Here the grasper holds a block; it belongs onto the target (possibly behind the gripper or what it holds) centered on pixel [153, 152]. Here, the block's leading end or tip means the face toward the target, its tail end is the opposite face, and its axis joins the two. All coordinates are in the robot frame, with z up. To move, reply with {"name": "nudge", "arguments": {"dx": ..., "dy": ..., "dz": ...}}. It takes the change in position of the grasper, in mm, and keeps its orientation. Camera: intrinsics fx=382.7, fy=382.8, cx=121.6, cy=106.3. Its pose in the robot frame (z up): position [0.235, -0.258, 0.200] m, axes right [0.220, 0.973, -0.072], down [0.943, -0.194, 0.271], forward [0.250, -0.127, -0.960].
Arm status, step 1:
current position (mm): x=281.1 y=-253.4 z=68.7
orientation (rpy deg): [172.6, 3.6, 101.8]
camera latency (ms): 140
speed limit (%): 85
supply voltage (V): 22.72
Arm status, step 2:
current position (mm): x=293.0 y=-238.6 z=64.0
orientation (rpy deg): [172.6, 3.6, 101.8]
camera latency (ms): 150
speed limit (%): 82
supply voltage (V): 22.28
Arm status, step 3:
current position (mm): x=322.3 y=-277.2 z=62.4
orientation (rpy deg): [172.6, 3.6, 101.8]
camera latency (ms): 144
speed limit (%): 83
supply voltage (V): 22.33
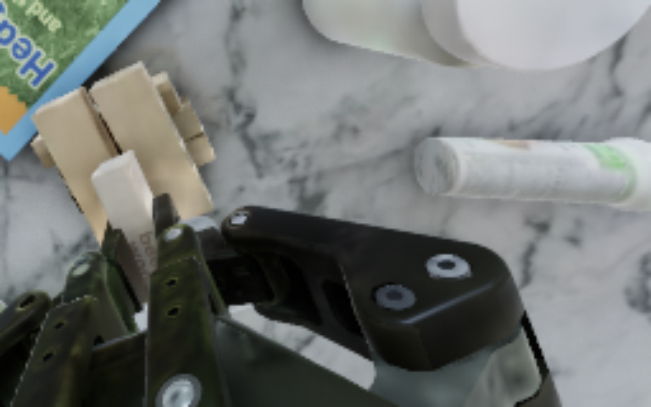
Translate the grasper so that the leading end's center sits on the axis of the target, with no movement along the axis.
{"name": "nudge", "arguments": {"dx": -30.6, "dy": 7.0, "dz": 0.0}}
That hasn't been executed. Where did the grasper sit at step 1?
x=281.1 y=-253.4 z=68.7
